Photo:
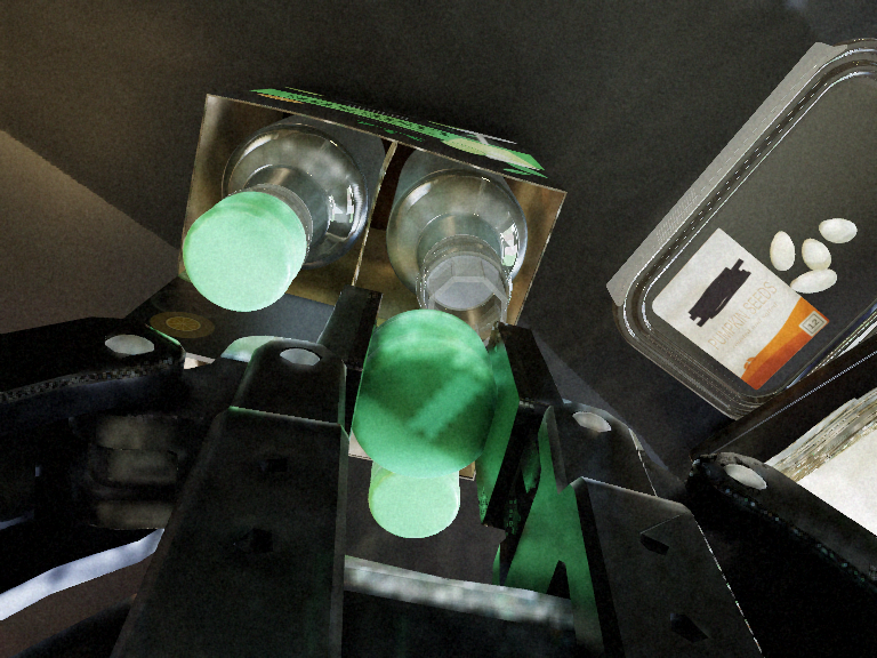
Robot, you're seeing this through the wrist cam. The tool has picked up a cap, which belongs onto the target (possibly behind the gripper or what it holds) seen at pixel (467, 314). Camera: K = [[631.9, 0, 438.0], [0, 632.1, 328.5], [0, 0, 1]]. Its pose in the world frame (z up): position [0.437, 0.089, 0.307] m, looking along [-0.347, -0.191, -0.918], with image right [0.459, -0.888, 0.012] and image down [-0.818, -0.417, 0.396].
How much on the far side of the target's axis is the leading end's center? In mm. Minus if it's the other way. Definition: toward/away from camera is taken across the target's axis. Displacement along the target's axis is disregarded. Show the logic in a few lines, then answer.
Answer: Leading end at (424, 371), target at (467, 314)
Gap along the axis ≈ 34.2 mm
Pushed straight on, it lands at (425, 306)
Its miss has a component of 10.4 px closer to the camera
Scale that way ≈ 3.84 px/mm
Offset = 10.4 / 3.84 = 2.7 mm
Final answer: -2.7

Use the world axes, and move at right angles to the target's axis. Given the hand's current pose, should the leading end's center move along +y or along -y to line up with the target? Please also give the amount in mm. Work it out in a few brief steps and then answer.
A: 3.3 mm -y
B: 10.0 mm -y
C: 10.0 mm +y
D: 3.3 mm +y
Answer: Move right ≈ 10.0 mm, along [0.52, -0.86, 0.00]
Move farther from the camera ≈ 2.7 mm, along [-0.86, -0.52, 0.00]
y: 10.0 × -0.86 + 2.7 × -0.52 = -10.0 mm
Final answer: B

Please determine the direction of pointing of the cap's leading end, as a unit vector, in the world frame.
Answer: [-0.07, -0.02, -1.00]

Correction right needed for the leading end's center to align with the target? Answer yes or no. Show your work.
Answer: Leading end at (424, 371), target at (467, 314)
Gap along the axis ≈ 34.2 mm
Pushed straight on, it lands at (425, 306)
Its miss has a component of 41.4 px left
Scale that way ≈ 4.13 px/mm
Offset = 41.4 / 4.13 = 10.0 mm
Final answer: Yes

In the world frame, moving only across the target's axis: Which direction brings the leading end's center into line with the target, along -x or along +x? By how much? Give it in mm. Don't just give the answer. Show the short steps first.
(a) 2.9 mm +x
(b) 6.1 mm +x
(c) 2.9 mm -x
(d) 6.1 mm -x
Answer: Move right ≈ 10.0 mm, along [0.52, -0.86, 0.00]
Move farther from the camera ≈ 2.7 mm, along [-0.86, -0.52, 0.00]
x: 10.0 × 0.52 + 2.7 × -0.86 = 2.9 mm
Final answer: a

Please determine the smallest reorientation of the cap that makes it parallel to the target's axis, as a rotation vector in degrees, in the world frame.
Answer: [1, -4, 0]

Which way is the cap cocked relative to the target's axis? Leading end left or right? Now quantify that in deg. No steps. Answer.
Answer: Left, 1 deg

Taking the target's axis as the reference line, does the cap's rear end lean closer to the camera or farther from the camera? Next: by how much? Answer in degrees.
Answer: Closer, 4 deg

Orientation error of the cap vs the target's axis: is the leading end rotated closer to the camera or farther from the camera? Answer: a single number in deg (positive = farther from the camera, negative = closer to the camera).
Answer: 4

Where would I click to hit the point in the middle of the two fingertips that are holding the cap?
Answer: (427, 354)

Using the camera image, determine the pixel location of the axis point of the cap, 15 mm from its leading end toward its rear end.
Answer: (424, 406)

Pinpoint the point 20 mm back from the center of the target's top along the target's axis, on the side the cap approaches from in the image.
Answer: (472, 349)

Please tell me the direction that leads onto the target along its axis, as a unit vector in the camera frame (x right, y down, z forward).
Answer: [-0.01, -0.40, 0.92]

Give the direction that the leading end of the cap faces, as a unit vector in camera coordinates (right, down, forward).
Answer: [-0.02, -0.33, 0.94]
